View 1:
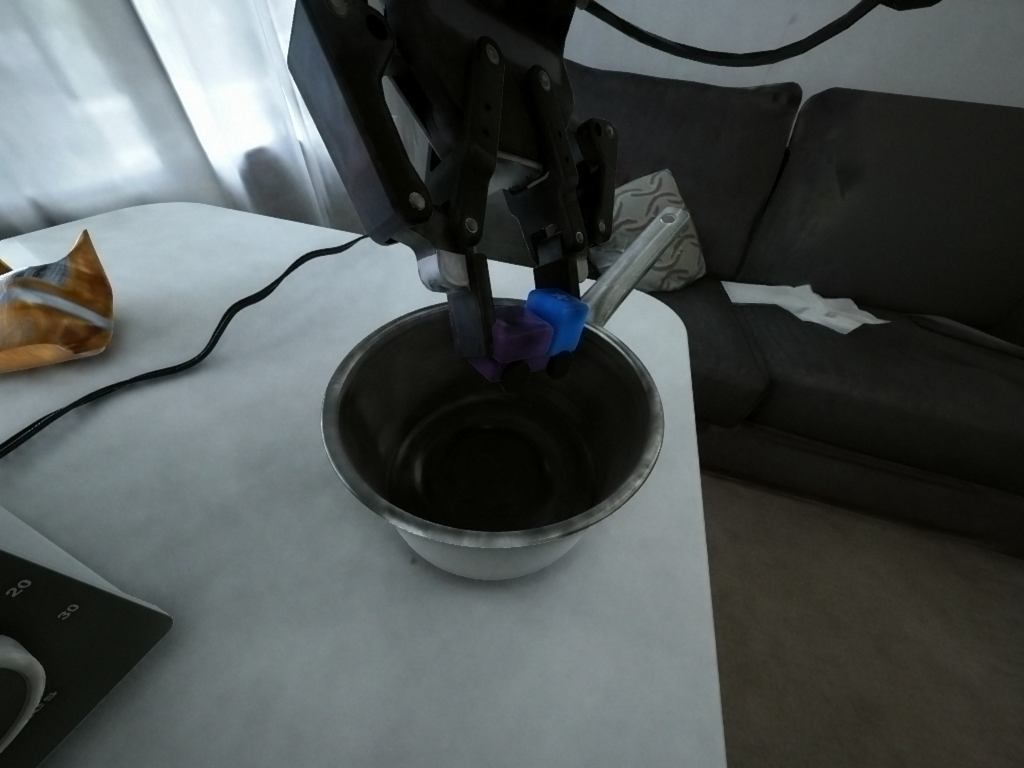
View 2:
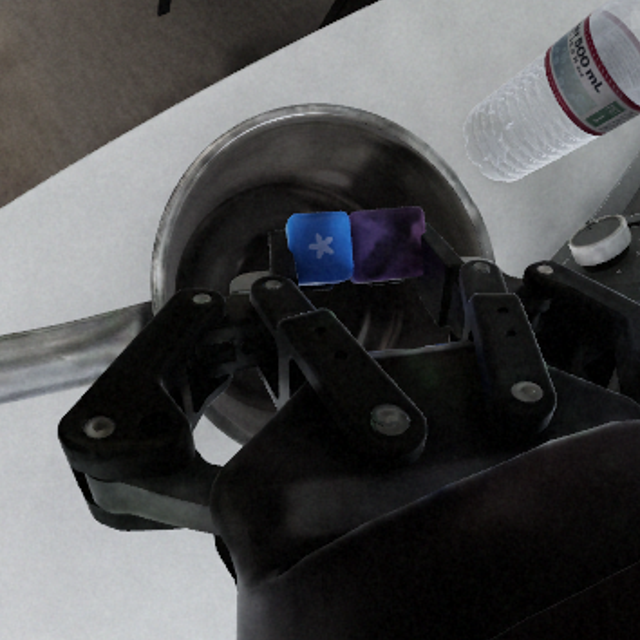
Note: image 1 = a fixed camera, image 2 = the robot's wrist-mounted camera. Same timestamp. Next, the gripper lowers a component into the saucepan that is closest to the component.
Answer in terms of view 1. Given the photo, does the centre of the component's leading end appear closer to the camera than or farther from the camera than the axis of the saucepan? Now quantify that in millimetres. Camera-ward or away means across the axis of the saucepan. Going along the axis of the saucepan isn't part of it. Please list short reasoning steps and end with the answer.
View 1: leading end at (519, 371), saucepan at (497, 379)
View 2: leading end at (344, 254), saucepan at (350, 279)
Let g be the gap along the axis, d the offset away from view 1's camera, and s the offset to the right in view 1
s ≈ 9.9 mm
In view 1 it looks 3.8 mm out along the axis: 0.73 g + 0.68 d - 0.03 s = 3.8
In view 2 it looks 0.4 mm out along the axis: 0.43 g - 0.72 d - 0.55 s = 0.4
Solving: g = 8.5 mm, d = -3.1 mm
Answer: closer, 3.1 mm
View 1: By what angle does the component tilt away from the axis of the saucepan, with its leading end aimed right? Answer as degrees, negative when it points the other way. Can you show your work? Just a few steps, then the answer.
Leading end at (519, 371)
30 mm back along its center line: (536, 310)
If it were straight, that would be at (524, 315)
The difference has a component of 11.9 px right
At about 2.48 px/mm, that's 11.9 / 2.48 = 4.8 mm
Its back end leans asin(4.8 / 30) = 9° that way, so its leading end points left
Answer: -9
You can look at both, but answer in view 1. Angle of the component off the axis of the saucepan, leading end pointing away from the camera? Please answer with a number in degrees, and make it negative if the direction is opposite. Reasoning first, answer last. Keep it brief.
Leading end at (519, 371)
30 mm back along its center line: (536, 310)
If it were straight, that would be at (524, 315)
The difference has a component of 7.3 px farther from the camera
At about 1.35 px/mm, that's 7.3 / 1.35 = 5.4 mm
Its back end leans asin(5.4 / 30) = 10° that way, so its leading end points closer to the camera
Answer: -10
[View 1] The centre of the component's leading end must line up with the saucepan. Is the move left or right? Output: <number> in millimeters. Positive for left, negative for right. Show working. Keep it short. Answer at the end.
Leading end at (519, 371), saucepan at (497, 379)
Gap along the axis ≈ 8.4 mm
Pushed straight in, it lands at (518, 385)
Its miss has a component of 20.7 px right
Scale that way ≈ 2.09 px/mm
Offset = 20.7 / 2.09 = 9.9 mm
Answer: 9.9
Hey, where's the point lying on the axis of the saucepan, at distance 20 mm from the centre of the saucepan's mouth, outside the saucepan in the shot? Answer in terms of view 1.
(498, 346)
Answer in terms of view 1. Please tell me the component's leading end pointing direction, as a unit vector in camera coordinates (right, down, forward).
[-0.22, 0.81, 0.54]
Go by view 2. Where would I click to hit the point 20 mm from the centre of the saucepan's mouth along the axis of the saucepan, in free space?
(373, 272)
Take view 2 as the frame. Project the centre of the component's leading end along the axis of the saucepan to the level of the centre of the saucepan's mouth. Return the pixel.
(336, 258)
